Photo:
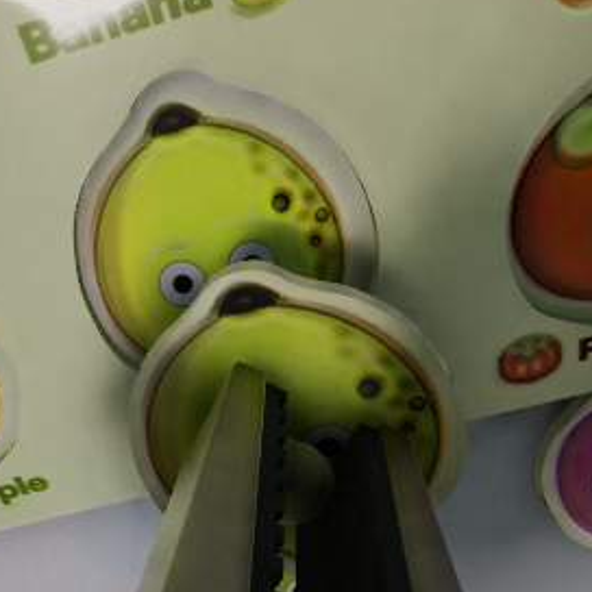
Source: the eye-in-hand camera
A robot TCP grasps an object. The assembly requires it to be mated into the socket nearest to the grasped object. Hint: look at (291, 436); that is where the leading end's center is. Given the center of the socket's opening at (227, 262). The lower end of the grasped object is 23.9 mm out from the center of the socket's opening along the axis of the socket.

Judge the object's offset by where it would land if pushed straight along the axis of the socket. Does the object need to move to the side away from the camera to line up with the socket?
No
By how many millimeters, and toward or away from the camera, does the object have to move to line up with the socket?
20 mm toward the camera.
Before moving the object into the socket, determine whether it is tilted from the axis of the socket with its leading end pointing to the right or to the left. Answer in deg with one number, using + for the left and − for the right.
-8
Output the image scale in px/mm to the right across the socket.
6.0
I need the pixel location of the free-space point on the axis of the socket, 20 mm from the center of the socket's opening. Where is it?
(231, 310)
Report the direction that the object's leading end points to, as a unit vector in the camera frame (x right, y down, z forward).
[0.08, -0.57, 0.82]
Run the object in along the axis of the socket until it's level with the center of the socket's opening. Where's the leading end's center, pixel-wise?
(276, 361)
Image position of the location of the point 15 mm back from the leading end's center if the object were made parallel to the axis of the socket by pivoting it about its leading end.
(304, 501)
